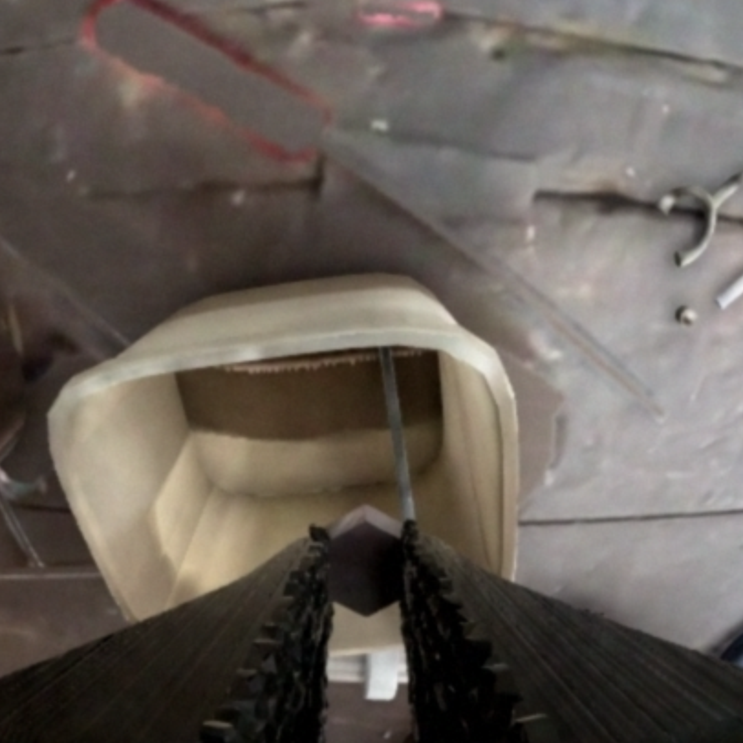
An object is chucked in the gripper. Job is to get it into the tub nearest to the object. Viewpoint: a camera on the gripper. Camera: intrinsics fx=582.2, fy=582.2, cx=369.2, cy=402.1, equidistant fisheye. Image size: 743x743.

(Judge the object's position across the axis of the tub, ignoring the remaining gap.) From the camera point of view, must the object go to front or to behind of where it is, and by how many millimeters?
To behind, 26 mm
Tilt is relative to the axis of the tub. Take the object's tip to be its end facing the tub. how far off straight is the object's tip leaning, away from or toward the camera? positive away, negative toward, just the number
+18°
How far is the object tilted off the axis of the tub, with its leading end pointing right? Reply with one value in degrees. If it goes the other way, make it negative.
2
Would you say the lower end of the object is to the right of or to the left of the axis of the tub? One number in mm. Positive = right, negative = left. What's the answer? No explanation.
17
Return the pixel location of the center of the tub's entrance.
[287, 531]
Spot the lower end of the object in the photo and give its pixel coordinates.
[365, 550]
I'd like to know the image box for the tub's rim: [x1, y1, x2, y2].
[38, 330, 499, 653]
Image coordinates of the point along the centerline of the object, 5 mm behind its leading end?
[365, 561]
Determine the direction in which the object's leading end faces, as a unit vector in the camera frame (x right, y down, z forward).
[-0.02, -0.14, 0.99]
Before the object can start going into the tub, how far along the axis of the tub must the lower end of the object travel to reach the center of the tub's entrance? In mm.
36 mm
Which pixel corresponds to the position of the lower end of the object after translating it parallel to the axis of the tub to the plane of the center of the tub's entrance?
[363, 451]
